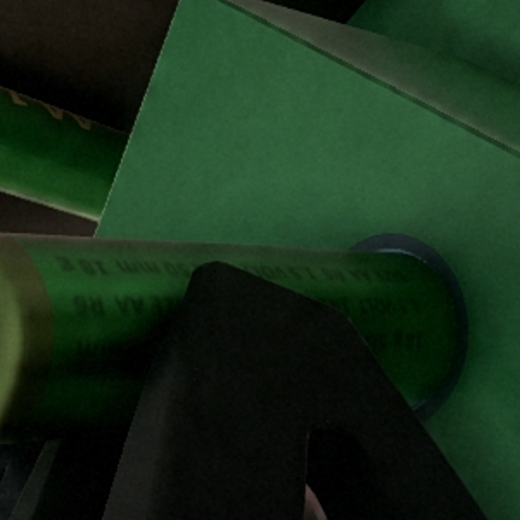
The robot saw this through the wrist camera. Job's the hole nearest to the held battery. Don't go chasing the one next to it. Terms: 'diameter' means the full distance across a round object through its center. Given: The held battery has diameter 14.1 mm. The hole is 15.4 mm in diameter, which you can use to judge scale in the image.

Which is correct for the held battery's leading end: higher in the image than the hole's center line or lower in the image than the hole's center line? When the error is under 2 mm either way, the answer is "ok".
ok
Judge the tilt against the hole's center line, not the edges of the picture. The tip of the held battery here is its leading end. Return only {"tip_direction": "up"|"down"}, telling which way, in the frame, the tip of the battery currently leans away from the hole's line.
{"tip_direction": "up"}
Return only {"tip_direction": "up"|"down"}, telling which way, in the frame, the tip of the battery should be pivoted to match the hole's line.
{"tip_direction": "down"}
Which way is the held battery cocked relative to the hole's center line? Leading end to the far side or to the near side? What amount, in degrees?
1 degree to the far side
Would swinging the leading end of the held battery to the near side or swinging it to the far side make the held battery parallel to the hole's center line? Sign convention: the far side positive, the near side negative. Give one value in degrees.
-1
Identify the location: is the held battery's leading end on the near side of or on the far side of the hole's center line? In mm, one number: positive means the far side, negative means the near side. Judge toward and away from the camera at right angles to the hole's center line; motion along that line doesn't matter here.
-2
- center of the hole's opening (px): x=386, y=332
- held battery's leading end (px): x=397, y=330
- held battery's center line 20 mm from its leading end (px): x=249, y=333
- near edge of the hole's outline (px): x=455, y=334
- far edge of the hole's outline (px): x=323, y=330
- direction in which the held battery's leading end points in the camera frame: [0.61, 0.04, 0.79]
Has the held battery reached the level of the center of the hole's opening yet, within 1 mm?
yes
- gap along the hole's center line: 0 mm
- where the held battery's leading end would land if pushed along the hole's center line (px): x=400, y=330
